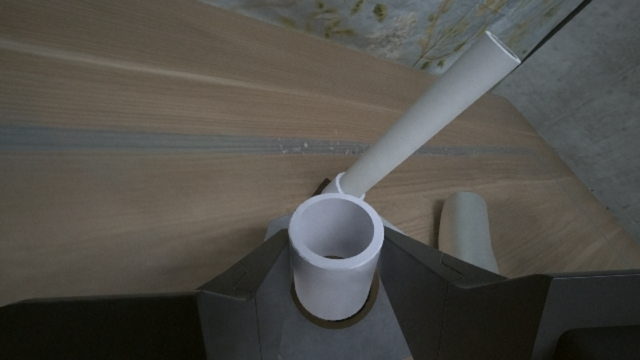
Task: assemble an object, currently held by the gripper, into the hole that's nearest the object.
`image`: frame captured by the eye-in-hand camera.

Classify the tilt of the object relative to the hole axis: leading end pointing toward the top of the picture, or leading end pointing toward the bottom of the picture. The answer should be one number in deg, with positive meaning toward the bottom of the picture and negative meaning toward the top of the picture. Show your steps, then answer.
Leading end at (331, 281)
30 mm back along its center line: (334, 243)
If it were straight, that would be at (325, 271)
The difference has a component of 29.1 px toward the top of the picture
At about 2.78 px/mm, that's 29.1 / 2.78 = 10.5 mm
Its tail end leans asin(10.5 / 30) = 20° that way, so its leading end points toward the bottom of the picture
Answer: 20
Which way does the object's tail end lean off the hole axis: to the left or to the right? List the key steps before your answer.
Leading end at (331, 281)
30 mm back along its center line: (334, 243)
If it were straight, that would be at (325, 271)
The difference has a component of 9.2 px to the right
At about 2.71 px/mm, that's 9.2 / 2.71 = 3.4 mm
Its tail end leans asin(3.4 / 30) = 7° that way, so its leading end points to the left
Answer: Right
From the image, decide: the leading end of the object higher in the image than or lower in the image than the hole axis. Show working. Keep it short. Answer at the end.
Leading end at (331, 281), hole at (333, 277)
Gap along the axis ≈ 8.3 mm
Pushed straight in, it lands at (333, 283)
Its miss has a component of 5.9 px toward the bottom of the picture
Scale that way ≈ 2.19 px/mm
Offset = 5.9 / 2.19 = 2.7 mm
Answer: Lower
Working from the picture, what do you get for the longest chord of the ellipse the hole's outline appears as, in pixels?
84 px
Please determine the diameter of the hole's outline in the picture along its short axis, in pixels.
79 px
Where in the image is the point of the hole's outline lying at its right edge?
(373, 277)
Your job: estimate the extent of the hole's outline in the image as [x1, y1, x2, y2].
[294, 238, 373, 322]
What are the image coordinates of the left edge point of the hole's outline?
(294, 278)
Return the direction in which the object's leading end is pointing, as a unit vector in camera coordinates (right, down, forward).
[0.00, 0.74, 0.67]
